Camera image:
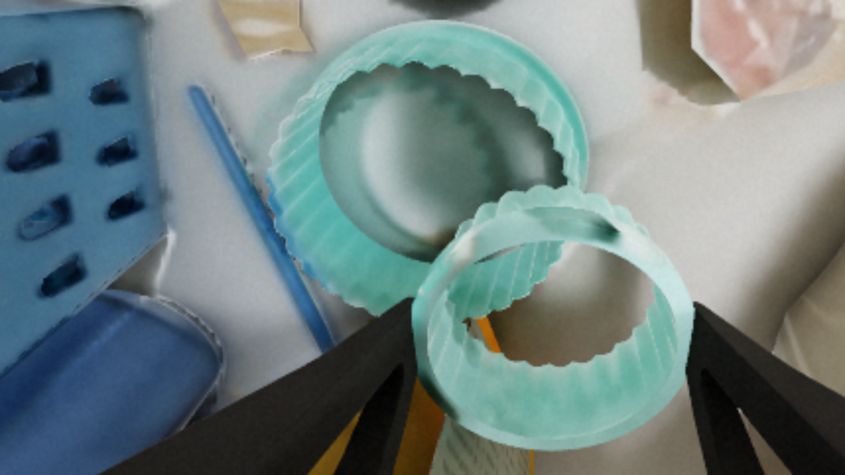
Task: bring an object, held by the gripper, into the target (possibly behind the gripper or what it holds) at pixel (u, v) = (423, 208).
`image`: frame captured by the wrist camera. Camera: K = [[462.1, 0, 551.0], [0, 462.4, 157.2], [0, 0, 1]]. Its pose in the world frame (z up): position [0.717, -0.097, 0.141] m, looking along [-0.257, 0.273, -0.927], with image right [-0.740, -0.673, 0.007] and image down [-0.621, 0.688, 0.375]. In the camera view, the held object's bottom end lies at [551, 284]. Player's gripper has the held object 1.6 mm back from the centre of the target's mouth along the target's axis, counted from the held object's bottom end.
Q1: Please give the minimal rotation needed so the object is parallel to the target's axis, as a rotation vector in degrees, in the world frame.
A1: [0, 0, 0]
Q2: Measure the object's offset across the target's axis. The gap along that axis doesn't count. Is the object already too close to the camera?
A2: No
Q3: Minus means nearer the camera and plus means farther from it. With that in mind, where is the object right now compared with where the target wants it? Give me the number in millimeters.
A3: +15.4 mm
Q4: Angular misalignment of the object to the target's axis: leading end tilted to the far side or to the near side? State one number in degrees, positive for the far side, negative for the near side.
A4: 0
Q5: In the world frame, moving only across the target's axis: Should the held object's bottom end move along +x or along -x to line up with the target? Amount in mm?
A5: +x, 41.2 mm
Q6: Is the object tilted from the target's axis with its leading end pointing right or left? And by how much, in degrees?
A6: 0°
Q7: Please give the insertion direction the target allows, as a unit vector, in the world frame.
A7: [0.00, 0.00, -1.00]
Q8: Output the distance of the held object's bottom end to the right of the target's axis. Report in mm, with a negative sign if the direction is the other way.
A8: +38.6
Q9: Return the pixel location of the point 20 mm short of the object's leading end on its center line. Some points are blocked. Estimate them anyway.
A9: [552, 336]
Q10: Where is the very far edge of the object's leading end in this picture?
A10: [528, 367]
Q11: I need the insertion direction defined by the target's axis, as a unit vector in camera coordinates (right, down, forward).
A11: [-0.01, -0.37, 0.93]
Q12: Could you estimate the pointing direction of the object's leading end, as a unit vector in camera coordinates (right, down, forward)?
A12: [-0.01, -0.37, 0.93]
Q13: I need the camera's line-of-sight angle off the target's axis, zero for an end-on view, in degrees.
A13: 32°
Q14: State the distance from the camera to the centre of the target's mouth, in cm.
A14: 12.8 cm
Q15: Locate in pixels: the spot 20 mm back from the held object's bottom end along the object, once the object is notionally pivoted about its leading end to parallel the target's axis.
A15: [552, 336]
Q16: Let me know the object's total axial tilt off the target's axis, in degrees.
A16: 0°
